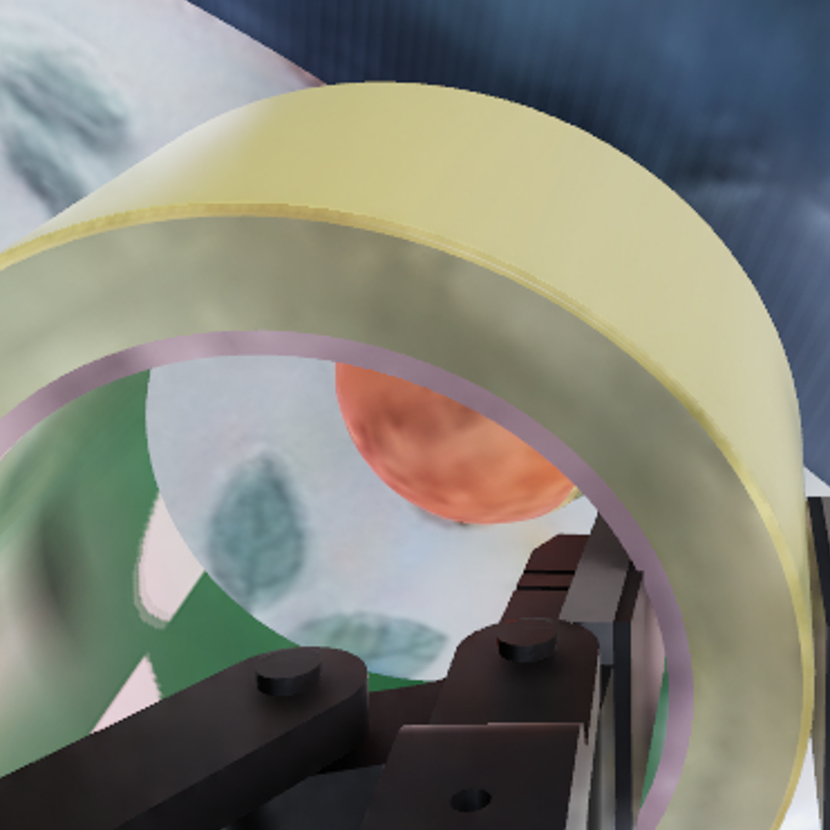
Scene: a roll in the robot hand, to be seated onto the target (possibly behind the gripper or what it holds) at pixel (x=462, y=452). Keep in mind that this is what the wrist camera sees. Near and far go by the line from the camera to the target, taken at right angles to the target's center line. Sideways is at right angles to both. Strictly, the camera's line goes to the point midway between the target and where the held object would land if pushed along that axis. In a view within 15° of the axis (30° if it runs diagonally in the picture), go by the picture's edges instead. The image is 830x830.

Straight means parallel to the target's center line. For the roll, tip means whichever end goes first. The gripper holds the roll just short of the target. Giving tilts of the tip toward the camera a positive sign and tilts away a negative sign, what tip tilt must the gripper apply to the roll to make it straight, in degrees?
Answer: +5°
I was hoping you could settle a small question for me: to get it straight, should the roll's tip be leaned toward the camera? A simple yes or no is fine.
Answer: Yes
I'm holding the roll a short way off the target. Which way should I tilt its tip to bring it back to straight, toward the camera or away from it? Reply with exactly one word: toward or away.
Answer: toward
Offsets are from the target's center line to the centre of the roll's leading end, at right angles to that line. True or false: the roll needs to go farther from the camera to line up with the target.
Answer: True
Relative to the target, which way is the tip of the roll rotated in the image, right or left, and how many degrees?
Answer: Right, 2 degrees
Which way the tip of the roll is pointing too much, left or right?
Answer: It points too much to the right.
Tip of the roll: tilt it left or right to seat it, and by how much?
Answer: Left by 2°
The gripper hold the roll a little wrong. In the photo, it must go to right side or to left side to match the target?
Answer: Right side
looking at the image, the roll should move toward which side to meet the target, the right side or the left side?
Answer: the right side
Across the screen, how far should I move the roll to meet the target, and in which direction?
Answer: 5.3 mm to the right
